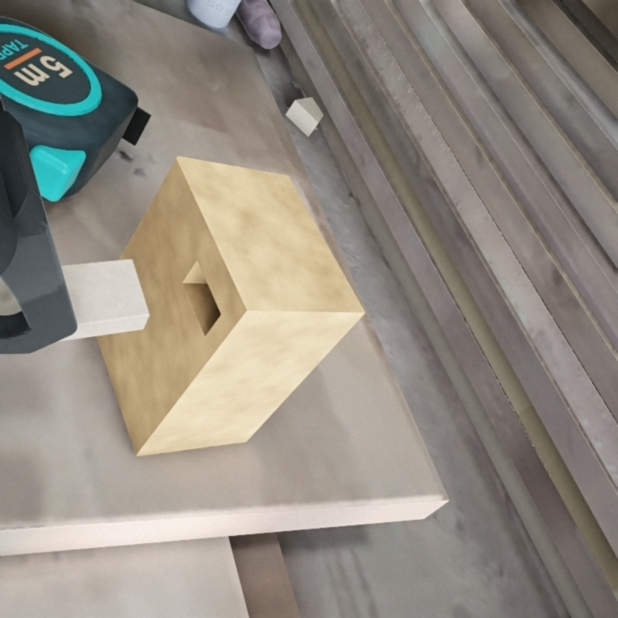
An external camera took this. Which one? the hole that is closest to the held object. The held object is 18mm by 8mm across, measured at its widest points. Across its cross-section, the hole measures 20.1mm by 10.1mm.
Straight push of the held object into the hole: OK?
No. Tilt the held object's back end 8° up in the image and 11° closer to the camera, pivoting on its leading end. Roll it 7° counterclockwise, as seen from its back end. Then guide it straight in.
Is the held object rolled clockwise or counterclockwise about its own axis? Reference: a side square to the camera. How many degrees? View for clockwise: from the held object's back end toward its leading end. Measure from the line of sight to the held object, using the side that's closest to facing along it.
Counterclockwise, 30°
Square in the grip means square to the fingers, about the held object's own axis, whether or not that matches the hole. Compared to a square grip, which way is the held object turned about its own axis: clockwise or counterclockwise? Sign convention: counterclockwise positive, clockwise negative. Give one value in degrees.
-1
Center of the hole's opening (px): (201, 297)
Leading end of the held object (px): (138, 293)
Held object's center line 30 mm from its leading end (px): (21, 307)
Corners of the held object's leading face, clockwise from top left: (132, 258), (150, 315), (144, 329), (126, 274)
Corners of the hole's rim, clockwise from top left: (197, 260), (221, 314), (205, 336), (182, 282)
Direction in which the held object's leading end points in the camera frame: [0.85, -0.12, 0.51]
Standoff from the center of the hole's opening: 19.7 mm
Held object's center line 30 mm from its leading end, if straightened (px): (26, 290)
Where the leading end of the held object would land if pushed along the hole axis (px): (200, 295)
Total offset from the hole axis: 0.8 mm
